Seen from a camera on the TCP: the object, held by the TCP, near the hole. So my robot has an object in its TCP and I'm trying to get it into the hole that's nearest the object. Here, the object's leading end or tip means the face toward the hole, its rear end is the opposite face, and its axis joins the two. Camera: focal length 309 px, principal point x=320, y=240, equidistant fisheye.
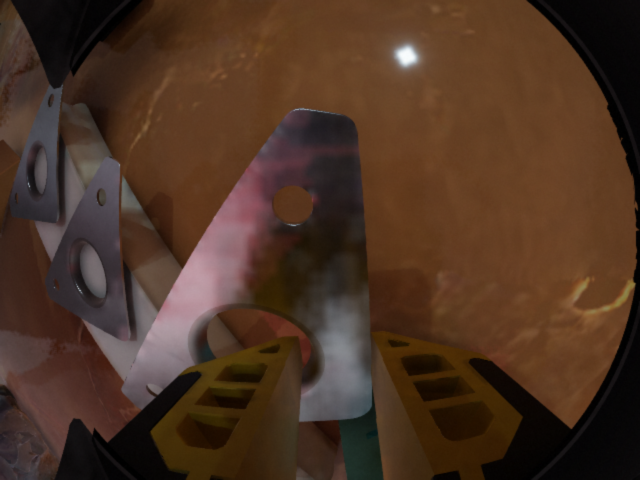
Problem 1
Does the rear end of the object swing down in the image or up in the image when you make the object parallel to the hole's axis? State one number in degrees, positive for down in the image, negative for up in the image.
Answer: 1
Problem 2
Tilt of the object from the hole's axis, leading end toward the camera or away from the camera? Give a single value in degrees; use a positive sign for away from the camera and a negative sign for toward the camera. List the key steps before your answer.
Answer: If it were straight, the object would be seen about 41° from end-on
It's seen about 52° from end-on
Its rear end leans 52 - 41 = 11° away from the camera, so its leading end points toward the camera
Final answer: -11
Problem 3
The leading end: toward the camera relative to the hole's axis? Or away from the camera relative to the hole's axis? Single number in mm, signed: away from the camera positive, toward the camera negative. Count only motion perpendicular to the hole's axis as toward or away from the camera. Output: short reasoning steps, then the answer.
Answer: Leading end at x=365, y=412, hole at x=394, y=423
Gap along the axis ≈ 16.6 mm
Pushed straight in, it lands at x=389, y=421
Its miss has a component of 5.9 px away from the camera
Scale that way ≈ 1.95 px/mm
Offset = 5.9 / 1.95 = 3.0 mm
Final answer: 3.0
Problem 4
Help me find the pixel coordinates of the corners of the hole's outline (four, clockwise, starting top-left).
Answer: x=365, y=433, x=423, y=404, x=426, y=410, x=367, y=439
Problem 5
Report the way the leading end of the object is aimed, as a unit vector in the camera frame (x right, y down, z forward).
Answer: [0.79, 0.57, 0.24]
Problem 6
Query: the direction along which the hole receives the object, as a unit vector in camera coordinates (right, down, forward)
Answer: [0.69, 0.59, 0.42]
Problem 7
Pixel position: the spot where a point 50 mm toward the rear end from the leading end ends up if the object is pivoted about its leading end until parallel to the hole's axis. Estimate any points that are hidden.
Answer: x=256, y=363
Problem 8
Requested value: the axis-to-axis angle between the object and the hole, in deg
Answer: 12°
